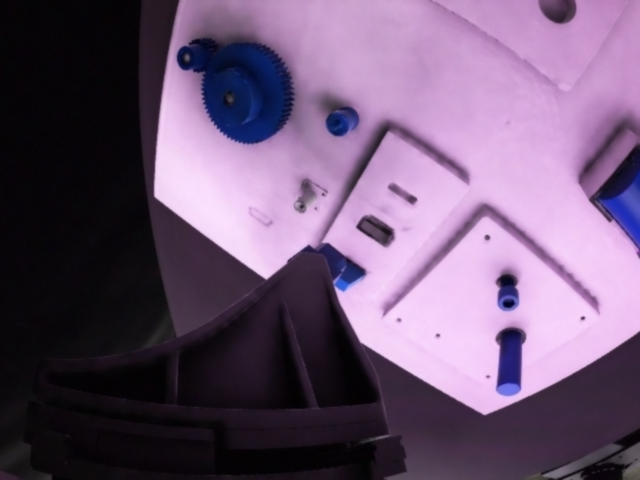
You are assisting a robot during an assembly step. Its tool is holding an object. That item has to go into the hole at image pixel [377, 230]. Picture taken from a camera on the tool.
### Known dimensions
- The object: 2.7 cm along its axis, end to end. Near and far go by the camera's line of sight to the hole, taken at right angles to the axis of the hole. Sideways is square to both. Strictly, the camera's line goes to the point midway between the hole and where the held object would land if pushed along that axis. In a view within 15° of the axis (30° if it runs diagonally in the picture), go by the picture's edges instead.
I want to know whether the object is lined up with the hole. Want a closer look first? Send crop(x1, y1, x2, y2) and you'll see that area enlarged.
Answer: crop(260, 170, 400, 310)
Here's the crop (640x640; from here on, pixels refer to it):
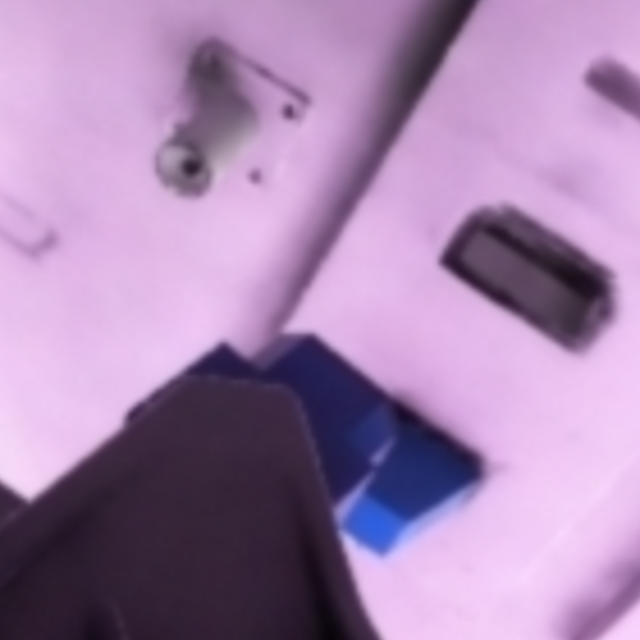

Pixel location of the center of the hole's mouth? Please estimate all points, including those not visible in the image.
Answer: (535, 275)

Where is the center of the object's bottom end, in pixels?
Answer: (336, 389)

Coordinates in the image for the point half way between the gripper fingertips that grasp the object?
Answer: (210, 429)

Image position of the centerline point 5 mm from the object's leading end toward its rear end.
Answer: (311, 410)

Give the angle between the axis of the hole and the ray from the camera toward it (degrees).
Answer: 36

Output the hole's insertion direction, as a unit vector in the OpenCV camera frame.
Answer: [0.42, -0.54, 0.73]

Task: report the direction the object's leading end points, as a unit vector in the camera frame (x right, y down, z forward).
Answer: [0.56, -0.42, 0.71]

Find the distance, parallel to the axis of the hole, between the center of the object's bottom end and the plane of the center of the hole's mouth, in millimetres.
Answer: 33 mm

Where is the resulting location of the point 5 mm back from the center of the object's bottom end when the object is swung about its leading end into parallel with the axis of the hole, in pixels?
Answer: (318, 416)

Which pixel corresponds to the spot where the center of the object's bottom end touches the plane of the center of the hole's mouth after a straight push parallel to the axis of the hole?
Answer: (435, 240)

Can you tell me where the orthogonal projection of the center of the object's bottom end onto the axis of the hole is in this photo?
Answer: (449, 431)

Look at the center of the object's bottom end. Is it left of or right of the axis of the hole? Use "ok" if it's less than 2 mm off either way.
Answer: left

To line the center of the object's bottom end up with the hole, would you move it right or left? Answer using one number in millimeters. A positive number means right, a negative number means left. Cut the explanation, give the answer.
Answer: 13

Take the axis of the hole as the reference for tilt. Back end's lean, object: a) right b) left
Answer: b

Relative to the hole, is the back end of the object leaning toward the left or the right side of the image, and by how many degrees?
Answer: Toward the left side, 11 degrees
